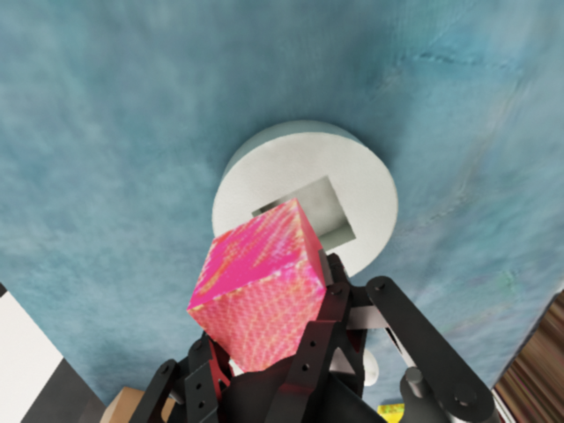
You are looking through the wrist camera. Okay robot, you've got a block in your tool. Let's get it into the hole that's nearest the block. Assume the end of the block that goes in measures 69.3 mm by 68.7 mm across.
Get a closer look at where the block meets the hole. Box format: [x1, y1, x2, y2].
[110, 143, 390, 423]
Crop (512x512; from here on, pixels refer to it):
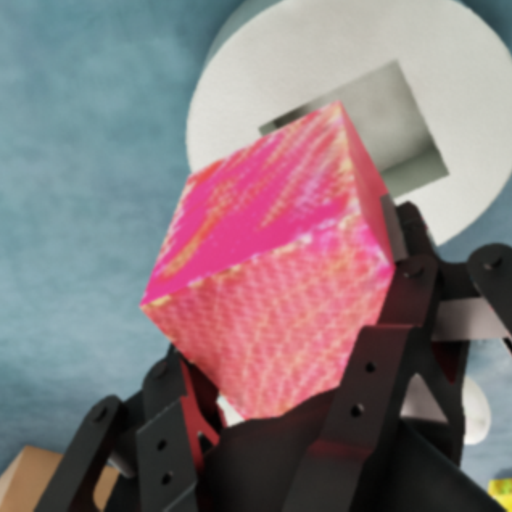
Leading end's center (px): (302, 202)
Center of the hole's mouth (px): (357, 151)
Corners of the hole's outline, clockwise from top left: (254, 127), (397, 57), (451, 174), (325, 228)
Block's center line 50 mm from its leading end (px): (305, 291)
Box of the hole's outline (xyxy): [254, 57, 451, 228]
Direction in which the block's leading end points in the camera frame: [-0.03, -0.43, 0.90]
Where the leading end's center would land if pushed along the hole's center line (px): (300, 155)

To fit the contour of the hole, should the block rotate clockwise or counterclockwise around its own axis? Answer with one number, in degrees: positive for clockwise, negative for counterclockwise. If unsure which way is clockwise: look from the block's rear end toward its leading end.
0

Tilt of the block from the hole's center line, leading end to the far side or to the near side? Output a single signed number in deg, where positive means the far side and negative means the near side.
+5

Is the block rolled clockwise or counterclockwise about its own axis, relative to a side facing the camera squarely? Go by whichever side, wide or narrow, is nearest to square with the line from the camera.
Counterclockwise
